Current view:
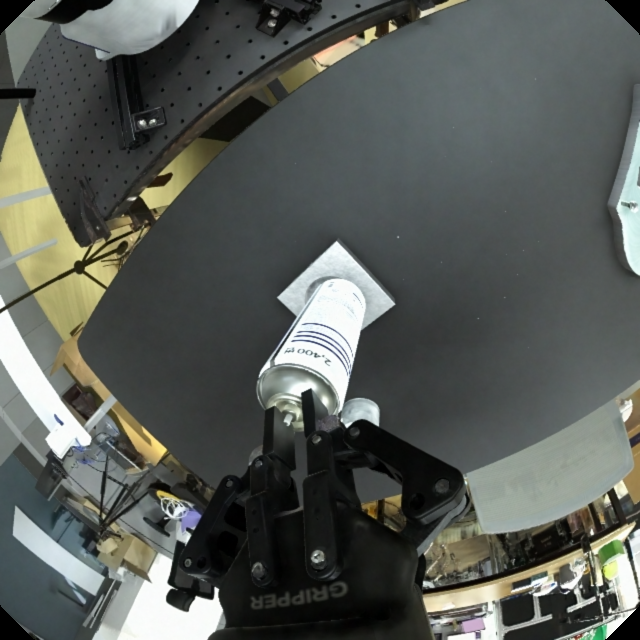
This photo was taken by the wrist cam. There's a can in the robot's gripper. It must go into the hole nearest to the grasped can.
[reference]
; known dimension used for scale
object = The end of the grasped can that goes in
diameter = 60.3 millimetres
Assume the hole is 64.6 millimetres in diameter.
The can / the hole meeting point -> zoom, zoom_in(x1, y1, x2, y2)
zoom_in(230, 210, 460, 440)
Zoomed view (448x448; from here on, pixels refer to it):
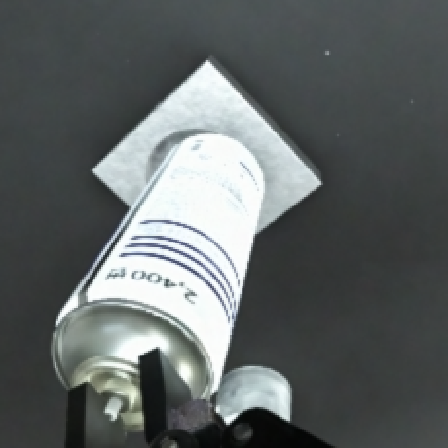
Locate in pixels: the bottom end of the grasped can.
(212, 180)
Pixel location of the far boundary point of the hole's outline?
(184, 223)
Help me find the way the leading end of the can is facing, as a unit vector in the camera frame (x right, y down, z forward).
[0.22, -0.43, 0.87]
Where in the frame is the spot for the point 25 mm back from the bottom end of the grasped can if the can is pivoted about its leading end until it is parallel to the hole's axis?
(208, 199)
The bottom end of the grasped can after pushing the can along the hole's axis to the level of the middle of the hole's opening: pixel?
(214, 172)
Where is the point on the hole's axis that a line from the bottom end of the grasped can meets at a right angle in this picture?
(194, 186)
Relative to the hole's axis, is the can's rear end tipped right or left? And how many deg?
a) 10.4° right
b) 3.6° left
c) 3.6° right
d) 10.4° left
b
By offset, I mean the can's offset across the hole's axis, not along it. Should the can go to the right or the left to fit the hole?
It should go to the left.
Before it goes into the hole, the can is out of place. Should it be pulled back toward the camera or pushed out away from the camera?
Pushed out
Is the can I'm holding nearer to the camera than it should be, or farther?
It's nearer than it should be.
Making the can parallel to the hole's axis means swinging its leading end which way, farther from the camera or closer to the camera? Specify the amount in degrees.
0.3° closer
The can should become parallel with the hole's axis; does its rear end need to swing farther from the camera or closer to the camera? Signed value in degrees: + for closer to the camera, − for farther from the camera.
-0.3
